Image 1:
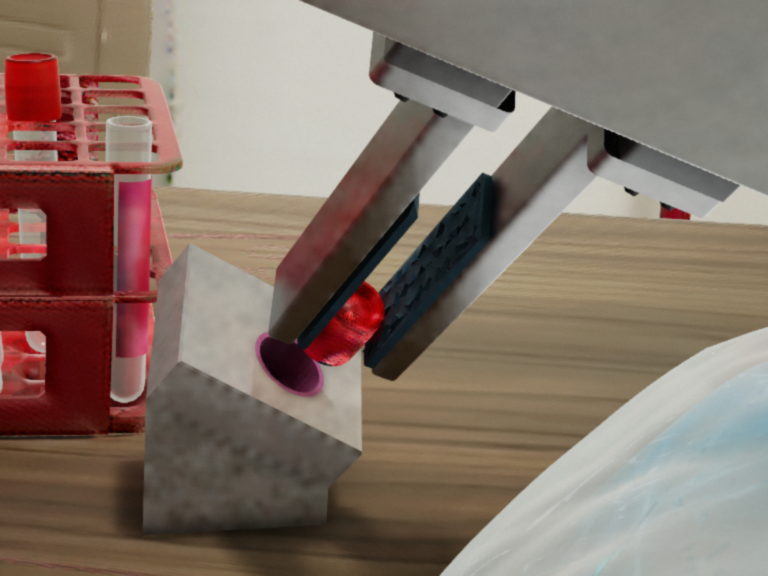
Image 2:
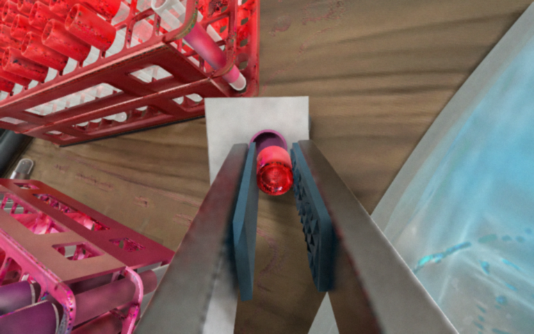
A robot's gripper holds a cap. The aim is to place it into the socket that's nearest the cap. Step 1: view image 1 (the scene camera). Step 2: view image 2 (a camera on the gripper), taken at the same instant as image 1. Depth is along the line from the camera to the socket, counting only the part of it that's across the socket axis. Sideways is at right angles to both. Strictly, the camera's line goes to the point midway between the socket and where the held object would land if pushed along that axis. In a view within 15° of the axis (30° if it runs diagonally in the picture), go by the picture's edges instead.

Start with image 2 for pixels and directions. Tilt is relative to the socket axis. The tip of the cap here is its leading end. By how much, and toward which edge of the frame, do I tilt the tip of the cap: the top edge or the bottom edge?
16° toward the bottom edge
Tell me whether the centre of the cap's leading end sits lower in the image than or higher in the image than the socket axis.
Lower
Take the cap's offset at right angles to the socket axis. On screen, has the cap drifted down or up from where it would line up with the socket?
Down
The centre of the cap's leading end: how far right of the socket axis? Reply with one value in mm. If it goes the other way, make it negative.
0.4
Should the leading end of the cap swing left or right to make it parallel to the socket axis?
Left
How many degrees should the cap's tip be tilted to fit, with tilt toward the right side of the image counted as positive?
-7°
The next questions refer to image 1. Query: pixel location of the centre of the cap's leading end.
[325, 338]
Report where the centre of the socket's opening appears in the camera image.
[289, 363]
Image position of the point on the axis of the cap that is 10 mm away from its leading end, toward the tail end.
[345, 317]
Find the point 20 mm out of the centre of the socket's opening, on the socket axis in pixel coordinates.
[339, 309]
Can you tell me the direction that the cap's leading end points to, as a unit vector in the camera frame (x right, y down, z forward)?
[-0.45, 0.48, 0.75]
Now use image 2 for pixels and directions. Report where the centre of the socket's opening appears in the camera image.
[268, 149]
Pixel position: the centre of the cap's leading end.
[273, 161]
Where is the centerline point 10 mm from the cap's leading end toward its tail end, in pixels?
[274, 172]
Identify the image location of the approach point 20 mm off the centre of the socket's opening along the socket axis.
[274, 153]
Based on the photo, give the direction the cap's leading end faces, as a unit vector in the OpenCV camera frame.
[-0.01, -0.43, 0.90]
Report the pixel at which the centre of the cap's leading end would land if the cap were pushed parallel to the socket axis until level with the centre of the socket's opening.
[269, 157]
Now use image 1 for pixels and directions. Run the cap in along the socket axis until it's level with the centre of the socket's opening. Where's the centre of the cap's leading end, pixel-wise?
[290, 376]
